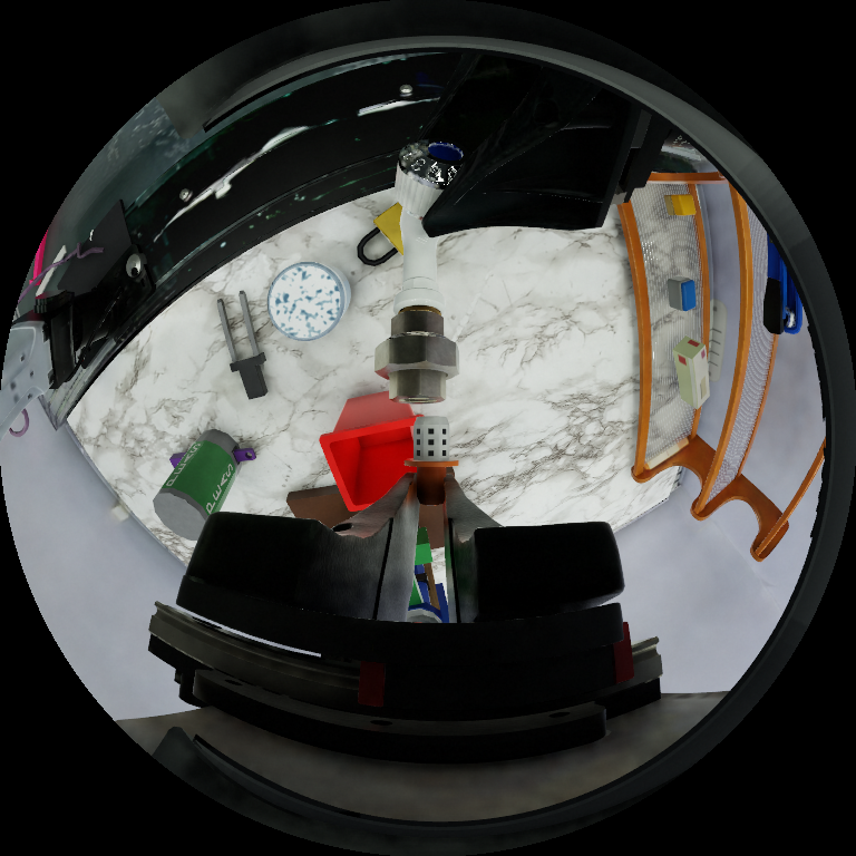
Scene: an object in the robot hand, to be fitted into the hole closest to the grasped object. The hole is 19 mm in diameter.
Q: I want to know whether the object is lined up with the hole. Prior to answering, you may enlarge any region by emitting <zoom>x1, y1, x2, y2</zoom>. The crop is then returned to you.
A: <zoom>340, 370, 500, 530</zoom>
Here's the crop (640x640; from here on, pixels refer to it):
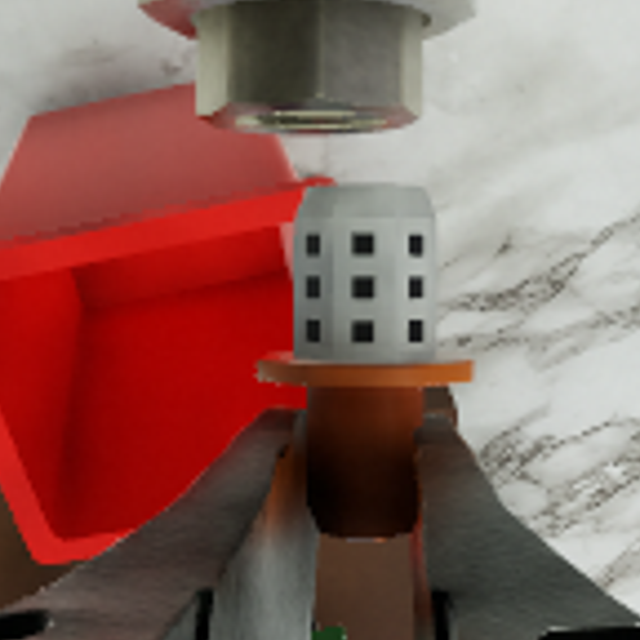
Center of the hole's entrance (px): [310, 123]
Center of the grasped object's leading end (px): [366, 187]
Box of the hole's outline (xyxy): [232, 112, 388, 133]
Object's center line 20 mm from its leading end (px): [366, 353]
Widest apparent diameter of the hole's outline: 156 px
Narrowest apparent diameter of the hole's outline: 20 px
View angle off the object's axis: 86 degrees
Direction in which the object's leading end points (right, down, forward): [0.00, -1.00, 0.03]
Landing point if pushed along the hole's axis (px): [366, 123]
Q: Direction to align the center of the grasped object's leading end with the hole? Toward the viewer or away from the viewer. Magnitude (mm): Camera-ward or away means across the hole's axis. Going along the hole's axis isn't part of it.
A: Unclear from this view: probably between 2.0 mm toward and 15.0 mm away. I'd look again from closer, or from another side.
